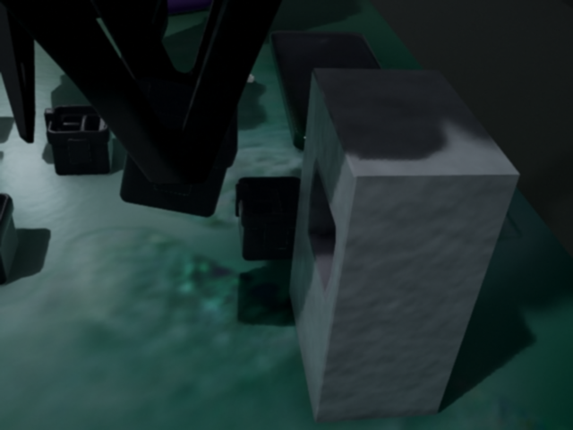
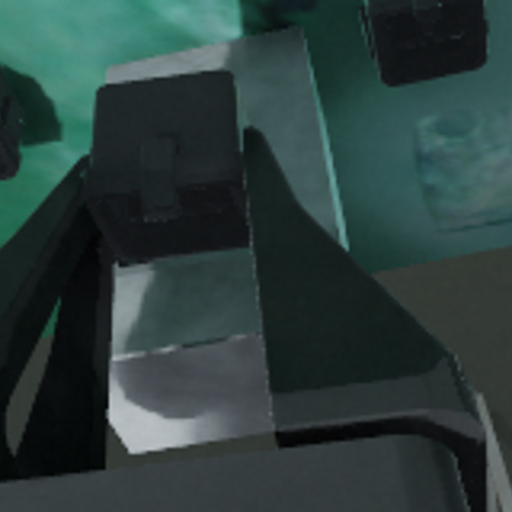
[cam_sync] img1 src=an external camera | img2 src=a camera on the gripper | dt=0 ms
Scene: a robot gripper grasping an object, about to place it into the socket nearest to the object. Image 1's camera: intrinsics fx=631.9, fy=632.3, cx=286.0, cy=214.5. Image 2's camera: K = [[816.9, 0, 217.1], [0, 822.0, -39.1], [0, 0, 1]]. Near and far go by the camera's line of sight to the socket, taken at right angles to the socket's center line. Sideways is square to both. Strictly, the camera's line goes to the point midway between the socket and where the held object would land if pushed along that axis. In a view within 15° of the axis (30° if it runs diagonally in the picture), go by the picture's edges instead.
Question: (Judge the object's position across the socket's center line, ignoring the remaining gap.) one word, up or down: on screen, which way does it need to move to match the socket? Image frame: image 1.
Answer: down

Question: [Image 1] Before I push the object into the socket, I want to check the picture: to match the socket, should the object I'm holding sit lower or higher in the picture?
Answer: lower

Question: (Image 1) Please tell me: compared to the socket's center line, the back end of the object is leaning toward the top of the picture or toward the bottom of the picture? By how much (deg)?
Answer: 12° up

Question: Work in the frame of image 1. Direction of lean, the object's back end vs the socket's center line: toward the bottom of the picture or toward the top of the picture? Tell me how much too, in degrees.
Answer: 12° up

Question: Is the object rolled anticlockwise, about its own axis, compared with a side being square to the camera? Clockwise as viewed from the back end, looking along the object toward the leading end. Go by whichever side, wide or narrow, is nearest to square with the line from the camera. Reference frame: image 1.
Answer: No

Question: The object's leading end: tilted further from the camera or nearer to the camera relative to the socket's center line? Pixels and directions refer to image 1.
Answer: Further

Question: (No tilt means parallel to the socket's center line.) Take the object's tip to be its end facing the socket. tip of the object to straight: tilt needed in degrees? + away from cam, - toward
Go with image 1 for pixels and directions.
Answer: -4°

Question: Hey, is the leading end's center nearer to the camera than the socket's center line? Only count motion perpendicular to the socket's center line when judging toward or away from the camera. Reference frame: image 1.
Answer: Yes

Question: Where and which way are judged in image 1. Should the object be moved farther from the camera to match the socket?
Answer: Yes
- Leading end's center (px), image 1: [229, 156]
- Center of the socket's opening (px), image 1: [321, 229]
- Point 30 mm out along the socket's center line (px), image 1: [218, 231]
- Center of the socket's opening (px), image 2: [180, 213]
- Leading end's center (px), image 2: [190, 201]
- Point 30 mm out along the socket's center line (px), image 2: [144, 129]
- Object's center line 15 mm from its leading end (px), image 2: [175, 165]
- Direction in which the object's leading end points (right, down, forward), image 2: [0.17, 0.66, 0.73]
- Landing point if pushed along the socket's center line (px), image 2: [221, 276]
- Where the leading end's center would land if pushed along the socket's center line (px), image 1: [322, 156]

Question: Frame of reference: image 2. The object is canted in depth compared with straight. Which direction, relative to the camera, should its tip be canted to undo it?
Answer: Toward the camera
